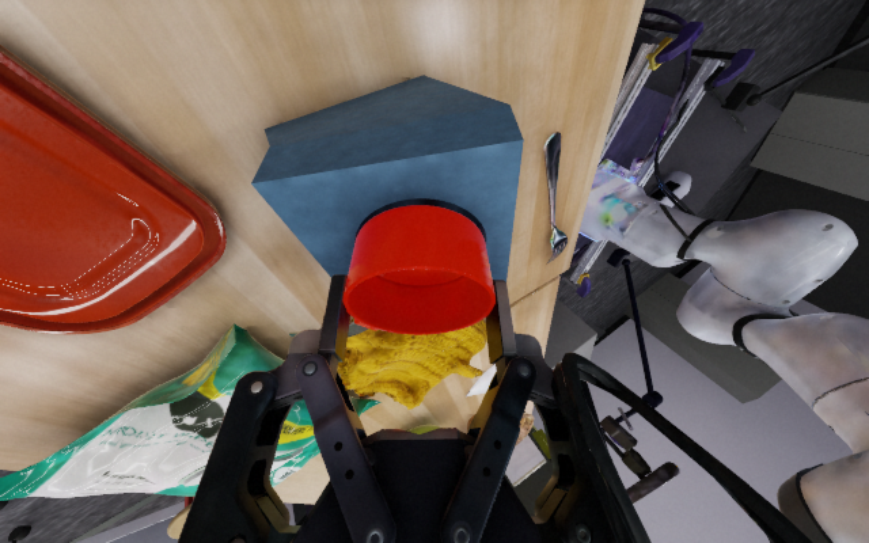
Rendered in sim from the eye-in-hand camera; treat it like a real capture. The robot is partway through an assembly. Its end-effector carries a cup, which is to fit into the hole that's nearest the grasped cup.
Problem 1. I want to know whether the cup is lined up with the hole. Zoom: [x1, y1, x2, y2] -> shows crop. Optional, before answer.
[220, 60, 490, 330]
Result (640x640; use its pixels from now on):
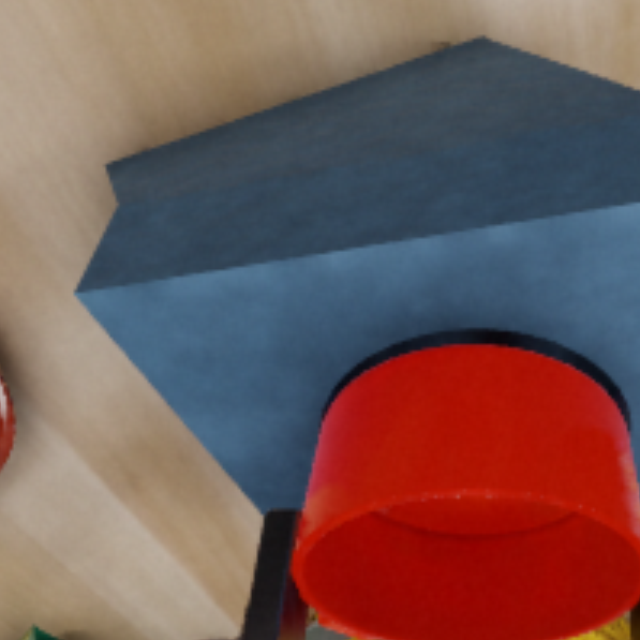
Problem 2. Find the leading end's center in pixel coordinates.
(476, 451)
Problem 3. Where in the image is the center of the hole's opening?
(477, 448)
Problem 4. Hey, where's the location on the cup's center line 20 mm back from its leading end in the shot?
(476, 524)
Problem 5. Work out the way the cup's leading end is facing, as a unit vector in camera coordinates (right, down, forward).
[-0.02, -0.84, 0.55]
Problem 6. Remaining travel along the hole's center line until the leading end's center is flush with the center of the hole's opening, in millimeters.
4.4 mm
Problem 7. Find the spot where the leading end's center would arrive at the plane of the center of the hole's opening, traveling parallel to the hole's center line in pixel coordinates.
(476, 437)
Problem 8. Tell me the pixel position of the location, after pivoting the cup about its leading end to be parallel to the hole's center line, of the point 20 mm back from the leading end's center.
(477, 523)
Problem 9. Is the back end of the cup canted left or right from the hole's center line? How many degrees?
1 degree left
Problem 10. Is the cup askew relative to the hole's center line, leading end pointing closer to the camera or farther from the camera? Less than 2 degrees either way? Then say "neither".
neither
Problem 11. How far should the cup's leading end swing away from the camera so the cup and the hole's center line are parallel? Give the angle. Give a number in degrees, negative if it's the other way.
1
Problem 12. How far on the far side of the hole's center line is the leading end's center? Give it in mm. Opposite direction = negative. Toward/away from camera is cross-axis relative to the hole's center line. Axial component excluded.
-4.1
